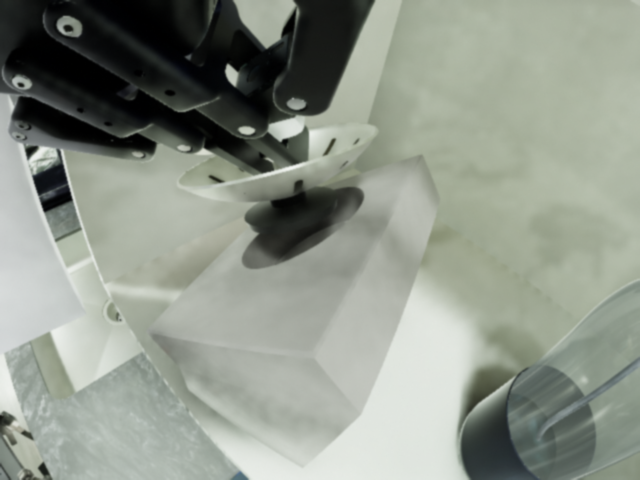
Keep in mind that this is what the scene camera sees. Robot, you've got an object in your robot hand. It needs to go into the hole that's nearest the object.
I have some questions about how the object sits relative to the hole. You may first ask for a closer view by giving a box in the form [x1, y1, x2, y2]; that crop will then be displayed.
[170, 140, 400, 370]
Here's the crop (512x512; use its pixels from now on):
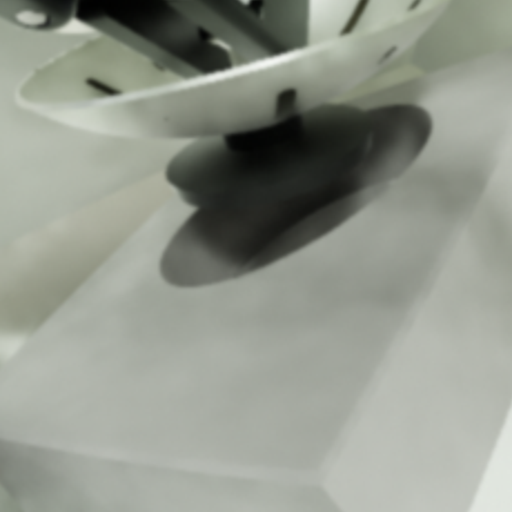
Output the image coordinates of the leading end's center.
(272, 160)
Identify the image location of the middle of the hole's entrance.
(290, 186)
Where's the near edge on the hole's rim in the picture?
(321, 237)
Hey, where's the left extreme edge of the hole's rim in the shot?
(159, 267)
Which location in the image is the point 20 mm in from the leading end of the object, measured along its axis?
(246, 65)
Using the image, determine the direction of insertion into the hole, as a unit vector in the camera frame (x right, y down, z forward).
[0.47, 0.80, 0.37]
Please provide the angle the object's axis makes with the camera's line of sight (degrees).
69°
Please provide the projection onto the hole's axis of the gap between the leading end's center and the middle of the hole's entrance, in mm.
6.9 mm
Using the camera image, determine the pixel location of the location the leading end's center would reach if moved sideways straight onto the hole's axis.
(273, 158)
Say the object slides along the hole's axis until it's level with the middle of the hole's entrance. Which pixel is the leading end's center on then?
(289, 189)
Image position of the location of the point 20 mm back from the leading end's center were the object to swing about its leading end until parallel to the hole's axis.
(220, 74)
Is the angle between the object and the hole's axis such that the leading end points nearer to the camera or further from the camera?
further
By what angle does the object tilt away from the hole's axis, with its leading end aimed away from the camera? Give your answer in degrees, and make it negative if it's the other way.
7
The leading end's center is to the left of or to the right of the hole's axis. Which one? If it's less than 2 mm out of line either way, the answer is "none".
none
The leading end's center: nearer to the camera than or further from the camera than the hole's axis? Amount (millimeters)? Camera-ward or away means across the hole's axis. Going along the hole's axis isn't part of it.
nearer, 0.9 mm
